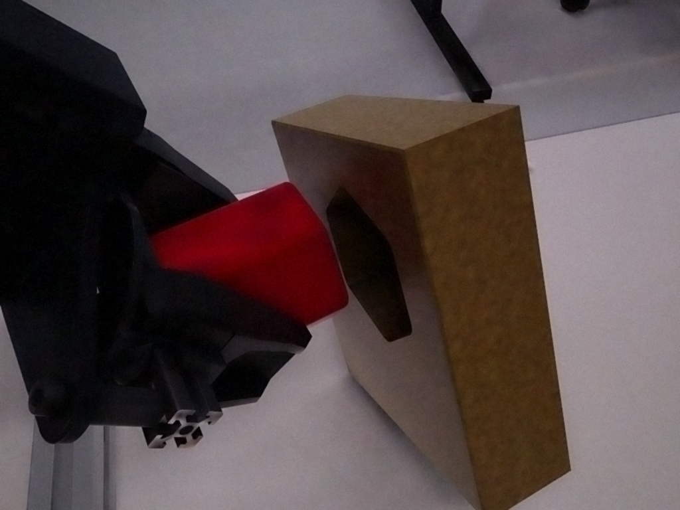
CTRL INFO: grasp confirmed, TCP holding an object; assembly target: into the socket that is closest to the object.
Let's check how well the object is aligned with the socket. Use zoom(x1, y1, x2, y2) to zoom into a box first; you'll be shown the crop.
zoom(150, 160, 480, 490)
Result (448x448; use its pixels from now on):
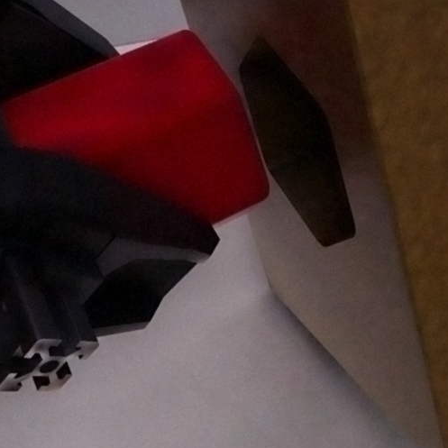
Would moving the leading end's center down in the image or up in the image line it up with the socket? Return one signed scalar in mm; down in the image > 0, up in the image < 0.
10.2
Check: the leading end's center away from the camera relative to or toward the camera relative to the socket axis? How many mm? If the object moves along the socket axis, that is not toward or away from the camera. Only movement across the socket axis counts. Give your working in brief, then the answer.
Leading end at (225, 120), socket at (292, 145)
Gap along the axis ≈ 6.5 mm
Pushed straight in, it lands at (252, 108)
Its miss has a component of 21.8 px away from the camera
Scale that way ≈ 1.44 px/mm
Offset = 21.8 / 1.44 = 15.1 mm
Final answer: 15.1 mm away
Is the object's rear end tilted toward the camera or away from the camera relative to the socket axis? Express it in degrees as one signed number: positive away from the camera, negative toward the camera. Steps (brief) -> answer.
Leading end at (225, 120)
20 mm back along its center line: (139, 158)
If it were straight, that would be at (138, 156)
The difference has a component of 0.3 px away from the camera
At about 0.67 px/mm, that's 0.3 / 0.67 = 0.4 mm
Its rear end leans asin(0.4 / 20) = 1° that way, so its leading end points toward the camera
Final answer: 1
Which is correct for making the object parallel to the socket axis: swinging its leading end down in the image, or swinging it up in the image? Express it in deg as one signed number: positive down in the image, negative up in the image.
1
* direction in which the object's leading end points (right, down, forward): [0.88, -0.40, 0.26]
